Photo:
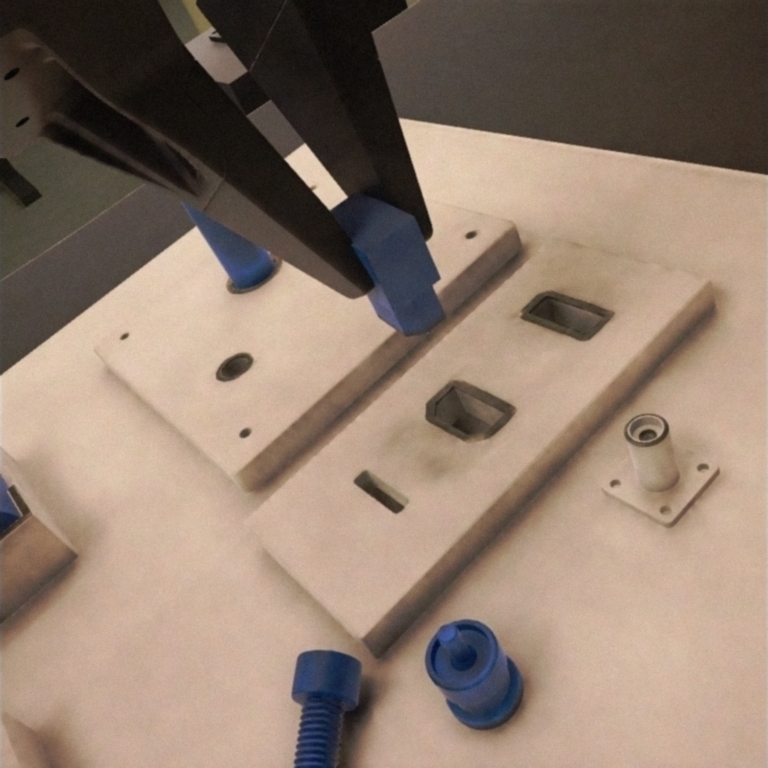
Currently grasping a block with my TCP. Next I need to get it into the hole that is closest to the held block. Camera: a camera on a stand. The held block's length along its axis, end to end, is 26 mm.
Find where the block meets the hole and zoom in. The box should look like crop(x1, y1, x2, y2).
crop(250, 160, 560, 470)
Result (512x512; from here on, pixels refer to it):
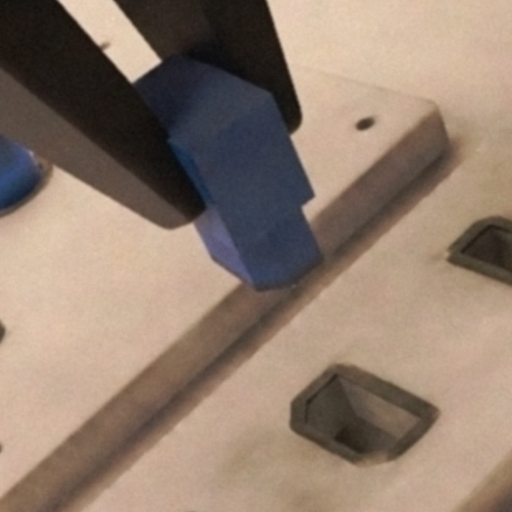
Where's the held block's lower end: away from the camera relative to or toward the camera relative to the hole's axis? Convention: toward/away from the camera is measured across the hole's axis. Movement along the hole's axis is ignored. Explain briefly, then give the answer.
Leading end at [260, 256], hole at [355, 416]
Gap along the axis ≈ 31.3 mm
Pushed straight in, it lands at [338, 416]
Its miss has a component of 7.3 px away from the camera
Scale that way ≈ 4.71 px/mm
Offset = 7.3 / 4.71 = 1.5 mm
Answer: Away
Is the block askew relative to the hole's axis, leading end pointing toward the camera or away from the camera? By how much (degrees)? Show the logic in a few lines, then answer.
Leading end at [260, 256]
20 mm back along its center line: [202, 135]
If it were straight, that would be at [201, 133]
The difference has a component of 2.0 px toward the camera
At about 4.1 px/mm, that's 2.0 / 4.1 = 0.5 mm
Its top leans asin(0.5 / 20) = 1° that way, so its leading end points away from the camera
Answer: Away, 1°
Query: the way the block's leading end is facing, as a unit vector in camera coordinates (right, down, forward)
[0.37, 0.67, 0.64]
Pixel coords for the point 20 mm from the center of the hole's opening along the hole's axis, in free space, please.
[308, 317]
